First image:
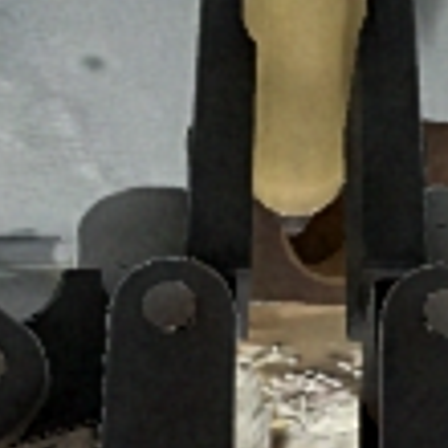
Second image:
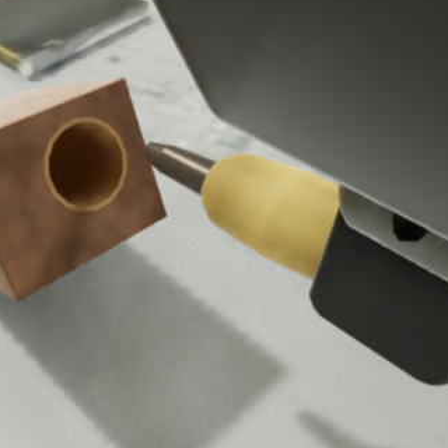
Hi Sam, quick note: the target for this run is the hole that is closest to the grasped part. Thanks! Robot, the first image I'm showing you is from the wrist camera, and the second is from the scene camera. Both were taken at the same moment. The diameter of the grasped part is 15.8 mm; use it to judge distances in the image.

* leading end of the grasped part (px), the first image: (292, 224)
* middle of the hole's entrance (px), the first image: (337, 226)
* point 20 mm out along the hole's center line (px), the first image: (359, 230)
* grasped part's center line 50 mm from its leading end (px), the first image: (300, 70)
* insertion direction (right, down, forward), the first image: [-0.12, 0.02, 0.99]
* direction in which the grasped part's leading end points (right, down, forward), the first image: [-0.01, 0.42, 0.91]
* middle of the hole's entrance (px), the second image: (87, 165)
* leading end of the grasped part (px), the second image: (148, 150)
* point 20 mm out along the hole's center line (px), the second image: (143, 171)
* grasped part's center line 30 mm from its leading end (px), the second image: (279, 211)
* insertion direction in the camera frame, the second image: [-0.58, -0.16, 0.80]
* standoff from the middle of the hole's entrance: 9.6 mm
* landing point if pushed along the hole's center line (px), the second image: (121, 148)
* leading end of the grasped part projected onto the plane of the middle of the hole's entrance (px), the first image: (284, 222)
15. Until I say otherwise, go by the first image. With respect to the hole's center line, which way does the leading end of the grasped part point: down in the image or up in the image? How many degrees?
down, 23.2°
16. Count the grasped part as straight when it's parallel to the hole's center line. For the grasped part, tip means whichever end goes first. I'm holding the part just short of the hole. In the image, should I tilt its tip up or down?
Up
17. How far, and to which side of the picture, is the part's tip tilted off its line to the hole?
5.7° to the right
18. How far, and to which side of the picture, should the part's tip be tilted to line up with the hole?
5.7° to the left
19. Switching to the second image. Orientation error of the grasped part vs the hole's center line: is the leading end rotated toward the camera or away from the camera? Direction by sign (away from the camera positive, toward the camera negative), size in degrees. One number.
-17.5
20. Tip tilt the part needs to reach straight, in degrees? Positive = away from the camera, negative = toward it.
+17.5°
